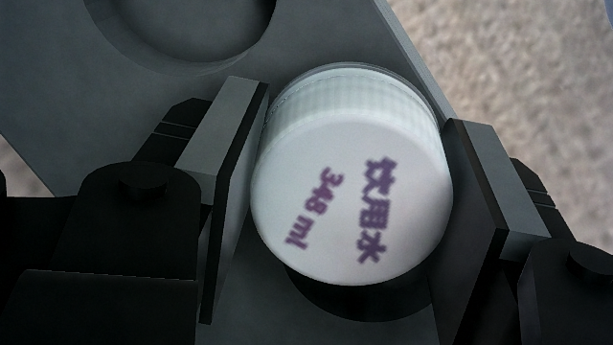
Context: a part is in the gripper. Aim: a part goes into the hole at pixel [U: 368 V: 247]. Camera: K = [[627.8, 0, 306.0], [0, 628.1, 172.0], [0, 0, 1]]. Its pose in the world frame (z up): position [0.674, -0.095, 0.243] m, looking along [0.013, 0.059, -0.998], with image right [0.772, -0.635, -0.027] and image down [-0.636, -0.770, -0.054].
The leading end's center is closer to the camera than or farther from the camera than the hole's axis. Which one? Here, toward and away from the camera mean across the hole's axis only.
closer

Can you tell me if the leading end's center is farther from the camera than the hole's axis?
no

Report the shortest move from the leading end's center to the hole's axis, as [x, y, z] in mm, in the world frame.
[-9.3, -17.6, -9.1]

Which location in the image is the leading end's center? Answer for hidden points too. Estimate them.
x=348, y=148

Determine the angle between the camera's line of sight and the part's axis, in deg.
26

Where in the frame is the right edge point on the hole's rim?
x=460, y=254

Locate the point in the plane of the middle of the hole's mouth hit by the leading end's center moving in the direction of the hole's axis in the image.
x=349, y=141

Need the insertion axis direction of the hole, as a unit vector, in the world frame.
[0.34, 0.29, -0.90]

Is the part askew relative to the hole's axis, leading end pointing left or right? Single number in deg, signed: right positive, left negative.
-2

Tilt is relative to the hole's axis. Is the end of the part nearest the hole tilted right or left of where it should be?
left

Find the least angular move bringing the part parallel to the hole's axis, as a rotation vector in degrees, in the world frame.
[-5, 2, -1]

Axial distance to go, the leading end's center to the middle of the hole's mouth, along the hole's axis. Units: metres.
0.004 m

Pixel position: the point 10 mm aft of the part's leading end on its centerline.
x=348, y=176

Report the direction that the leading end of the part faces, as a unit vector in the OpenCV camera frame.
[0.07, -0.47, 0.88]

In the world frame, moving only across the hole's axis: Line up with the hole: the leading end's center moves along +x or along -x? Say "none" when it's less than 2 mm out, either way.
-x

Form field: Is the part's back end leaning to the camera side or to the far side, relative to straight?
The back end leans 5° to the far side.

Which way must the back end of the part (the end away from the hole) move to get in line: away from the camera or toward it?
Toward it

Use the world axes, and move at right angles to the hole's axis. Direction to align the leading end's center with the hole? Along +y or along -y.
-y

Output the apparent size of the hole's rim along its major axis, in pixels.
181

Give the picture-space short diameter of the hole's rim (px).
157
